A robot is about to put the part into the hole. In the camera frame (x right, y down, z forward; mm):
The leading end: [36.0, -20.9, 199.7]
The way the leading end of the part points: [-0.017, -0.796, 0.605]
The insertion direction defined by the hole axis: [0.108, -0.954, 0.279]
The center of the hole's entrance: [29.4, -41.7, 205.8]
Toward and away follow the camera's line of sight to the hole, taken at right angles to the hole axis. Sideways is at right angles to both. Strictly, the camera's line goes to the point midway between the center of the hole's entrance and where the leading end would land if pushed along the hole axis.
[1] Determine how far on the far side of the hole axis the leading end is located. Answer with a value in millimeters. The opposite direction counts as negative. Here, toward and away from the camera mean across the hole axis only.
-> 1
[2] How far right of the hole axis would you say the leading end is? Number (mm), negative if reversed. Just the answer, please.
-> 9
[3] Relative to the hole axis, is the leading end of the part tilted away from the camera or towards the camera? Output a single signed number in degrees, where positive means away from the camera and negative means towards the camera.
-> 20.2
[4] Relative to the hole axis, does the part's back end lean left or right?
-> Right
